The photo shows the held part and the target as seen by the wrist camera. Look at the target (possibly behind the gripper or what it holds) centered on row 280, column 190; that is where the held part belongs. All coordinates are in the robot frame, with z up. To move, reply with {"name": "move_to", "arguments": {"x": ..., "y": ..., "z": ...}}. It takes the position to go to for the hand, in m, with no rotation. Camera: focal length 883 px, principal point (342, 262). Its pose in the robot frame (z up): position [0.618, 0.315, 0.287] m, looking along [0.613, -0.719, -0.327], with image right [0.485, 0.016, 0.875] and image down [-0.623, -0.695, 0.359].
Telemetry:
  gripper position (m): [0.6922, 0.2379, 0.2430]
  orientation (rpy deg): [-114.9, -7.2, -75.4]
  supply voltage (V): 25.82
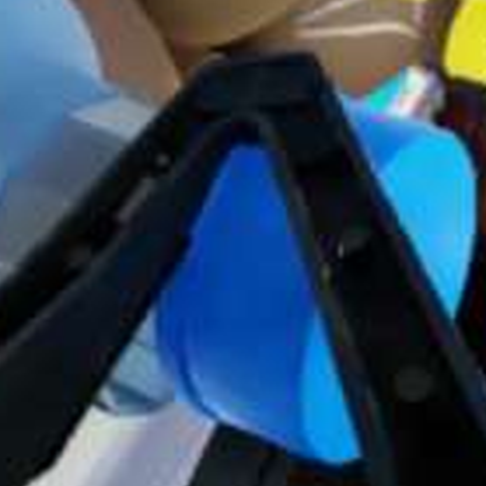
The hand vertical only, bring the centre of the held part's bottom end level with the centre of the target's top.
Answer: {"name": "move_to", "arguments": {"x": 0.6922, "y": 0.2379, "z": 0.2374}}
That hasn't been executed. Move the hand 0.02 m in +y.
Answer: {"name": "move_to", "arguments": {"x": 0.6922, "y": 0.2579, "z": 0.2430}}
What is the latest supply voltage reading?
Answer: 25.82 V
